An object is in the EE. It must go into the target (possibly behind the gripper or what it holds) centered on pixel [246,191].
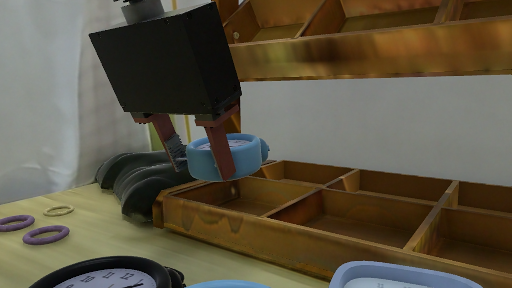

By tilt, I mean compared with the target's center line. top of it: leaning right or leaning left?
left

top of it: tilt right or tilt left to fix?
right

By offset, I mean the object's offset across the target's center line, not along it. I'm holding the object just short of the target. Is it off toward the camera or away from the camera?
It's off away from the camera.

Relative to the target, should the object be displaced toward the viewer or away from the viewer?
Toward the viewer

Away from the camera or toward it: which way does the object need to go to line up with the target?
toward

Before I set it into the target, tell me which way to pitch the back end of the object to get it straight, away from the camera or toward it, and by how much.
Away from the camera by 5°

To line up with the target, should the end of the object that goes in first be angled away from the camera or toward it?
toward

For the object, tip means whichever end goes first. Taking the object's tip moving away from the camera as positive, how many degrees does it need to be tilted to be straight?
-5°

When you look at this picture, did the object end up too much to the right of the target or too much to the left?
left
